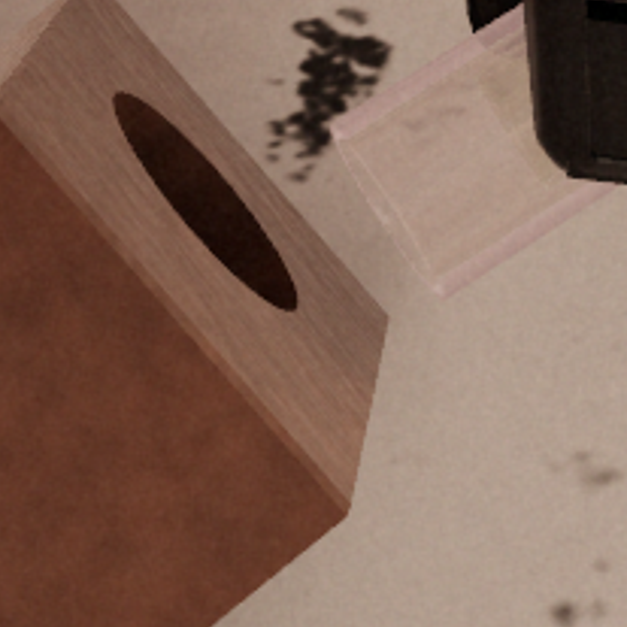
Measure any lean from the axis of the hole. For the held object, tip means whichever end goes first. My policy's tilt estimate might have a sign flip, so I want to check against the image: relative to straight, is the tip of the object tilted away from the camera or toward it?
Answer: The tip is tilted toward the camera.

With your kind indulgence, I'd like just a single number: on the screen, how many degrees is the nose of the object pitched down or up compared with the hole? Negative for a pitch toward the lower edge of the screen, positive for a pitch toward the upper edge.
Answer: +6°

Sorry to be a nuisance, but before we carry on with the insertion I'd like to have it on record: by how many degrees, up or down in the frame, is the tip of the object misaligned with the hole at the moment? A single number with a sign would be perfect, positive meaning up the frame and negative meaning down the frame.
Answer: +6°

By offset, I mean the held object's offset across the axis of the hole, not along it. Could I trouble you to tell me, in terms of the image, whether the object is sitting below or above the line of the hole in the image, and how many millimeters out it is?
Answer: Below, 9 mm

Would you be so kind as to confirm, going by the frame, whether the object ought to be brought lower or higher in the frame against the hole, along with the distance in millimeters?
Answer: Higher, 9 mm

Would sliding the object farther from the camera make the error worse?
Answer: No

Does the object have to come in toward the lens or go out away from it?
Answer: out

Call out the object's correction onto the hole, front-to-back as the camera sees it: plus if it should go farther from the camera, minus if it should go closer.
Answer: +9 mm
